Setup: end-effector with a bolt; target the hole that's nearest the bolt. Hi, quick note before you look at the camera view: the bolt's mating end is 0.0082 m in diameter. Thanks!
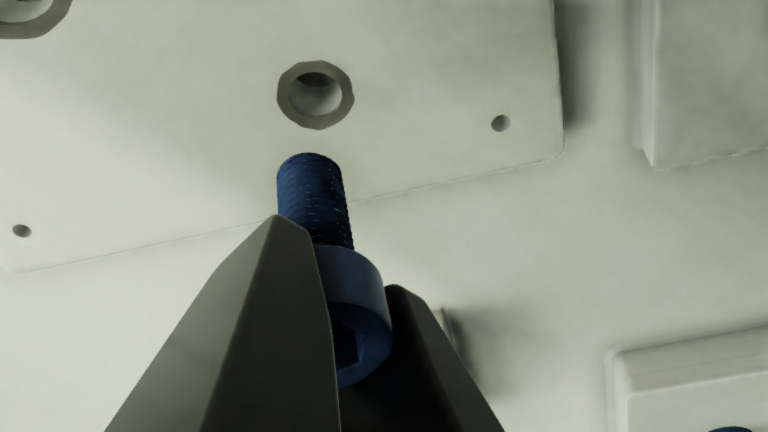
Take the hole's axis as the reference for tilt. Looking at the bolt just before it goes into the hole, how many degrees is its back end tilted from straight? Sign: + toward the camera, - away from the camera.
+3.6°

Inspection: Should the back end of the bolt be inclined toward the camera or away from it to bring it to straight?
The back end should be inclined 3.6° away from the camera.

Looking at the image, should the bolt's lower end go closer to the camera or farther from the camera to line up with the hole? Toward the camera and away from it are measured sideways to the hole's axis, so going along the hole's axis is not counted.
Farther

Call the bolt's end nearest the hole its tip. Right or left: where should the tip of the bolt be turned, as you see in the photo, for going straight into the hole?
right

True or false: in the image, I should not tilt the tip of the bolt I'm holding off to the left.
True

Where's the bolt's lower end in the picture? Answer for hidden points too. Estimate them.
(309, 177)

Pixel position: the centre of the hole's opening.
(315, 95)

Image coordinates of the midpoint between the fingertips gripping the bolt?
(304, 279)

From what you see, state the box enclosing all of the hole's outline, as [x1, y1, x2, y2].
[287, 71, 342, 118]

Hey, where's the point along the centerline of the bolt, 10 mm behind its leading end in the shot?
(314, 227)

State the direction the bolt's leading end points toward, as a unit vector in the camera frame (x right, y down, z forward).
[-0.14, -0.62, 0.77]

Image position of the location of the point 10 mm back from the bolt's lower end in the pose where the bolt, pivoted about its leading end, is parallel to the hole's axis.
(306, 231)

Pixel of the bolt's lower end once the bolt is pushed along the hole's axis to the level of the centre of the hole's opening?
(315, 59)

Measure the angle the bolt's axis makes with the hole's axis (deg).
6.4
